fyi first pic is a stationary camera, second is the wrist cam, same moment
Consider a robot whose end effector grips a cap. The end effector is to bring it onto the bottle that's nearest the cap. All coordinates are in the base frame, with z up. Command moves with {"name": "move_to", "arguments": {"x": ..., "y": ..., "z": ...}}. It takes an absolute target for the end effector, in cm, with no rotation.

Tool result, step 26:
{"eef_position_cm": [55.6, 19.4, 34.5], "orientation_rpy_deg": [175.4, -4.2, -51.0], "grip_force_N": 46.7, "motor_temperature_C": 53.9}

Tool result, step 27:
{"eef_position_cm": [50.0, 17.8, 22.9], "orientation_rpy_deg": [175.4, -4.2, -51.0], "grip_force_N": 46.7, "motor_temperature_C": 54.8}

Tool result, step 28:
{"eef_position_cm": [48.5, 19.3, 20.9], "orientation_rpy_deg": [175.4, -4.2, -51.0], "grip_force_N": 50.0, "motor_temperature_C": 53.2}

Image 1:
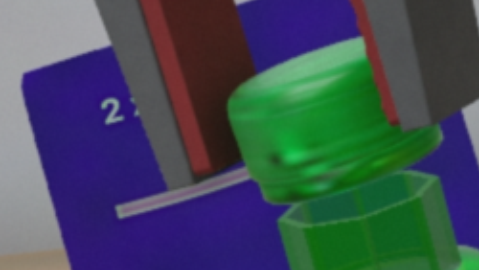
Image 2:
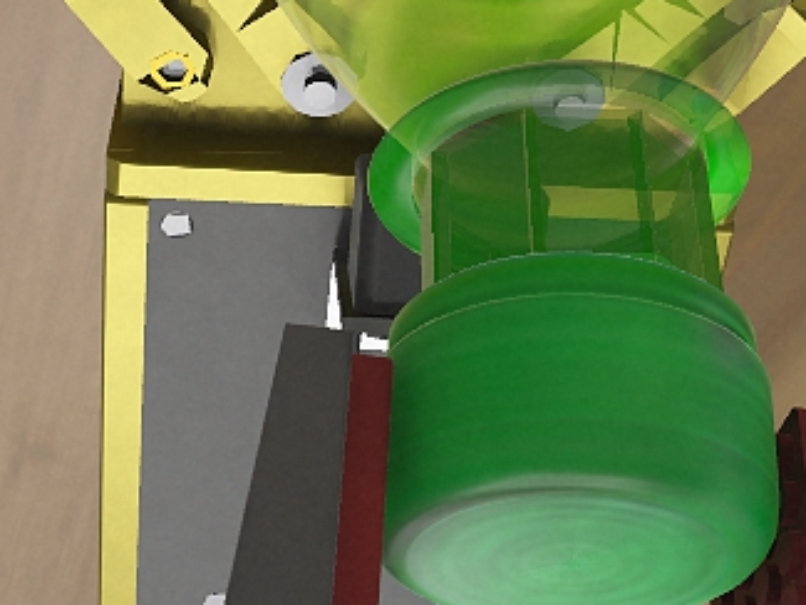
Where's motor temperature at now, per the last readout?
53.2 C

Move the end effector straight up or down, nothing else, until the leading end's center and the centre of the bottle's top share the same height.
{"name": "move_to", "arguments": {"x": 48.5, "y": 19.3, "z": 20.5}}
